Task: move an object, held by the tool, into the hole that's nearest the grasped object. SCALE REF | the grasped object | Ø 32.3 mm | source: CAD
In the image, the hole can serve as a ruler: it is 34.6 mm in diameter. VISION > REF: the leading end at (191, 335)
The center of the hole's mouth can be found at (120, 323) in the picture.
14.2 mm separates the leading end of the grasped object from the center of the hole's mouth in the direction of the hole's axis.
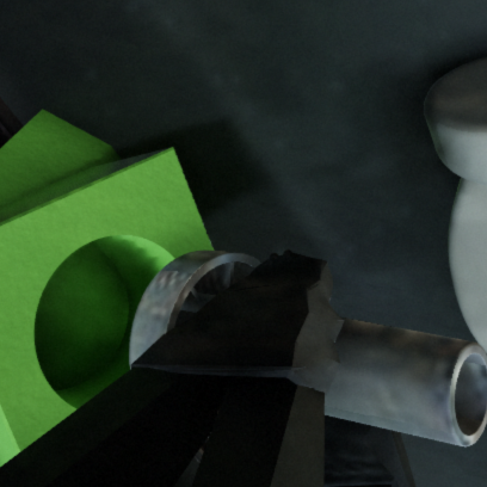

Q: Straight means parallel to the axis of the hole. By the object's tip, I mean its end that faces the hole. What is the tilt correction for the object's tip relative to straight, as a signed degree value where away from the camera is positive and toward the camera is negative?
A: +15.1°
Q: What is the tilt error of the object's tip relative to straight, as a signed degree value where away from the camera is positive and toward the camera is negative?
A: -15.1°
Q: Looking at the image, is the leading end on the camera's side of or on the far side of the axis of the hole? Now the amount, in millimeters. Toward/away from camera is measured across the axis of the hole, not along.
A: far side, 8.1 mm
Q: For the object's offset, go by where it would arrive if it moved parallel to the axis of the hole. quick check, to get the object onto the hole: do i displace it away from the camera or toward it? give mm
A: toward the camera, 8.1 mm
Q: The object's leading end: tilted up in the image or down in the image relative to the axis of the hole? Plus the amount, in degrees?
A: up, 1.3°
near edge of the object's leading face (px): (127, 325)
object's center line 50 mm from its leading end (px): (434, 386)
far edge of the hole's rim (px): (195, 336)
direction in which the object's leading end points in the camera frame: [-0.75, 0.04, 0.66]
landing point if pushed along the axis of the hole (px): (156, 329)
